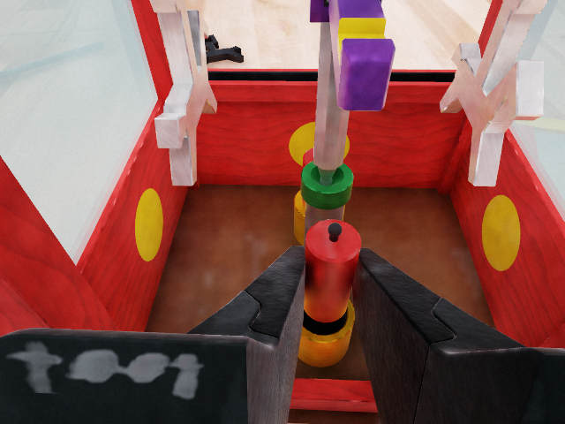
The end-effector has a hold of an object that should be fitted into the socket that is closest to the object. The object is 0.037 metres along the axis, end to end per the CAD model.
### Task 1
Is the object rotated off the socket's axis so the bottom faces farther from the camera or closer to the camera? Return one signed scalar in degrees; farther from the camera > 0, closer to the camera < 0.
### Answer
0
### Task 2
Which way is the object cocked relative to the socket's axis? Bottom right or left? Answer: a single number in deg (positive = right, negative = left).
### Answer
-1
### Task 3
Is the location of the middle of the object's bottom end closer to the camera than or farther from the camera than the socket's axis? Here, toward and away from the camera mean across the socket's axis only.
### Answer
farther
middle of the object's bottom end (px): (324, 302)
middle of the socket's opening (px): (322, 311)
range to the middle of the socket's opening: 12.6 cm
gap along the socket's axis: 0.1 cm
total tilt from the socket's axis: 1°
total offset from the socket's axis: 0.3 cm
